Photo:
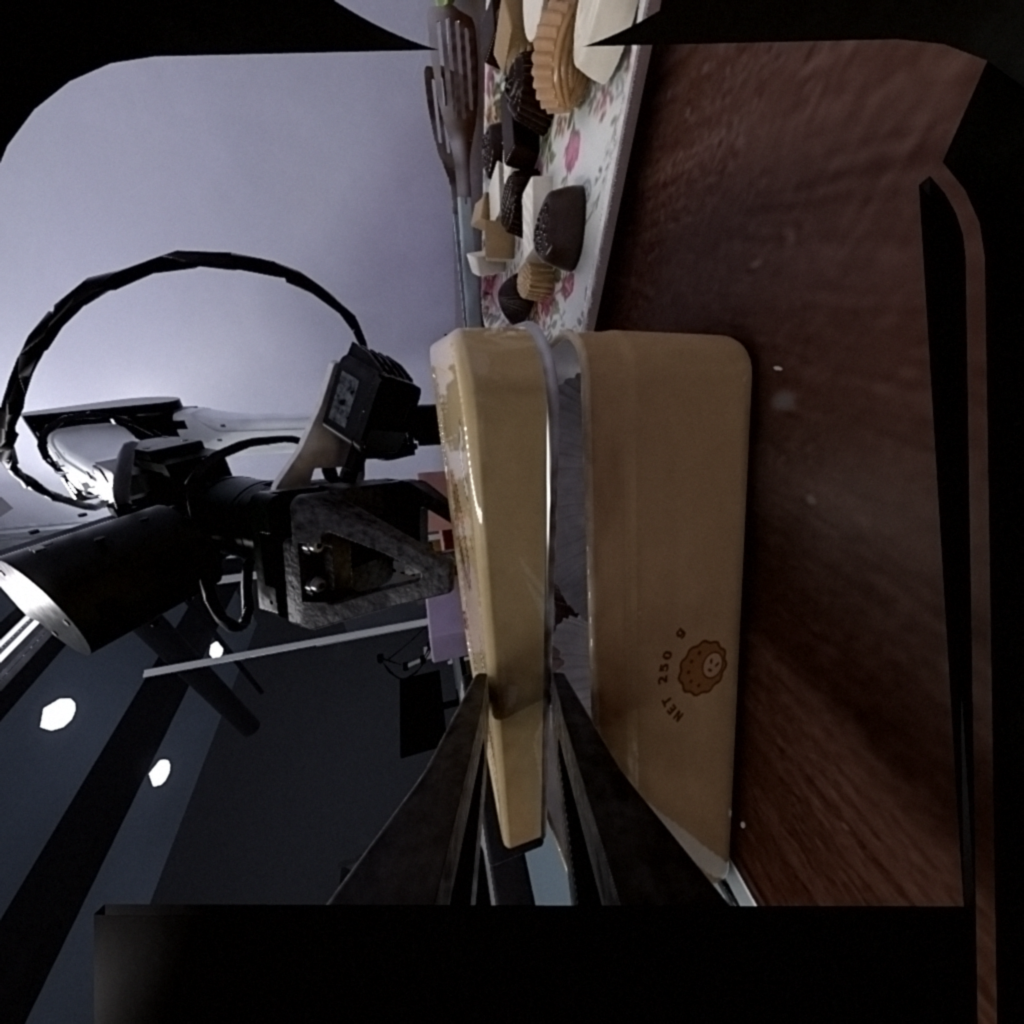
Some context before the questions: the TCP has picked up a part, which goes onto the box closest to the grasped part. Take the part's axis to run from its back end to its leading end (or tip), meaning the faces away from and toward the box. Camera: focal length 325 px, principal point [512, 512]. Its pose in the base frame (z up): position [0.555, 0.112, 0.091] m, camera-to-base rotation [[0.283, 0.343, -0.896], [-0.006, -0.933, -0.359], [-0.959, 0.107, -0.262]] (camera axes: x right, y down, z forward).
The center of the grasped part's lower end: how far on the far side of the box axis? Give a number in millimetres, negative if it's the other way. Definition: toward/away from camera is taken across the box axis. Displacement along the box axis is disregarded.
+5
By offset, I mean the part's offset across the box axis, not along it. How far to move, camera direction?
5 mm toward the camera.
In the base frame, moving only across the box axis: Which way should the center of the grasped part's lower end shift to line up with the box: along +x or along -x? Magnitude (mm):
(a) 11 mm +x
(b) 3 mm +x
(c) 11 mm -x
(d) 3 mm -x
a
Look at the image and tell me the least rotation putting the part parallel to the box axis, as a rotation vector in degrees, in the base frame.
[-3, 2, 0]
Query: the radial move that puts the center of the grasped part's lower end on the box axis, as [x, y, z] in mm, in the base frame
[11.3, -7.2, 0.0]
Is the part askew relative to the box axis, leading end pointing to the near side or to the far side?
near side
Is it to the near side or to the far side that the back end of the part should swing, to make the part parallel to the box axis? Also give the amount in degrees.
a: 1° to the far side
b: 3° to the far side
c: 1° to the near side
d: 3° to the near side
d
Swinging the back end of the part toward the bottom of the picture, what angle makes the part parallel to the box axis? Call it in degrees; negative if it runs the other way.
-1
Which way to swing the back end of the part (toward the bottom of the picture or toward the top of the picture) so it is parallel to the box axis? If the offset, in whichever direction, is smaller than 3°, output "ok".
ok
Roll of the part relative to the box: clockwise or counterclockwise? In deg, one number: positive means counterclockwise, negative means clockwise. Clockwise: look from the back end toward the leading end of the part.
-17
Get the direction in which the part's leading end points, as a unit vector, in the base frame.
[0.03, 0.05, -1.00]
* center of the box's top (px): [525, 606]
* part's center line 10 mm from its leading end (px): [480, 584]
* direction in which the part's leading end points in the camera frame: [0.97, -0.14, 0.22]
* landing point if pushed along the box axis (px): [517, 578]
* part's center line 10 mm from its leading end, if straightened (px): [480, 584]
